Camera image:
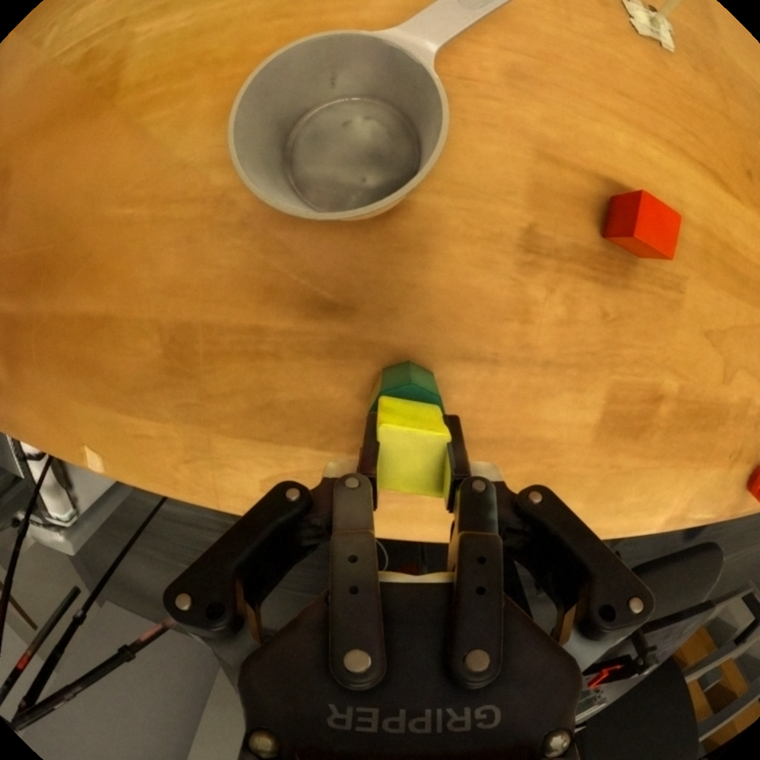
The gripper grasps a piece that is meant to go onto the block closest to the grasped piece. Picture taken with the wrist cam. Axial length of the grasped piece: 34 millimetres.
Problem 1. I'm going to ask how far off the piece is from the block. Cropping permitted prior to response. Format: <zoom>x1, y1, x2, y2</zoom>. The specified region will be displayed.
<zoom>330, 380, 470, 520</zoom>
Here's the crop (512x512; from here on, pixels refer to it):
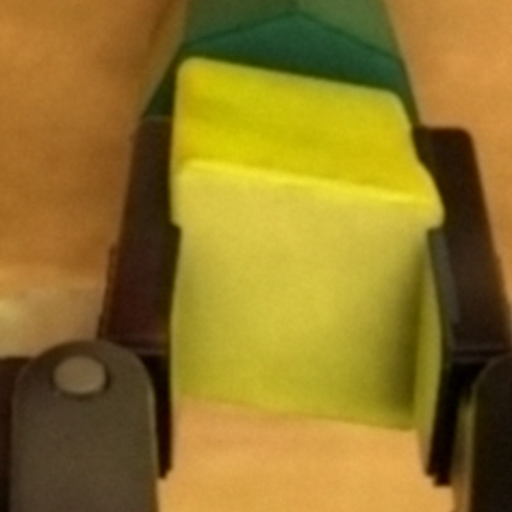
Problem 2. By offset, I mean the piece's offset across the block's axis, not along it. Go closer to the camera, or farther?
Closer.
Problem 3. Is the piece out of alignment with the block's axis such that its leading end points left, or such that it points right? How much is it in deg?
1 degree left
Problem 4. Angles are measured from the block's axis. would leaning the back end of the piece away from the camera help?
yes
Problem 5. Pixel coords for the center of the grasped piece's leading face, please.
[287, 178]
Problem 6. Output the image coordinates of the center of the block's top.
[282, 154]
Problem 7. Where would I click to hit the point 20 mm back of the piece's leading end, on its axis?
[296, 247]
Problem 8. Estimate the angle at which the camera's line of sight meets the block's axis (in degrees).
26
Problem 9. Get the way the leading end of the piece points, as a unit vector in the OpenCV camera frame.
[0.03, -0.27, 0.96]
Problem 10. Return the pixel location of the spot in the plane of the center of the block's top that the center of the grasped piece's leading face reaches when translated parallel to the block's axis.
[287, 167]
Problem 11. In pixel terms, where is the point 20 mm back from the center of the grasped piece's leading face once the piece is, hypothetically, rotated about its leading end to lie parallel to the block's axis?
[293, 258]
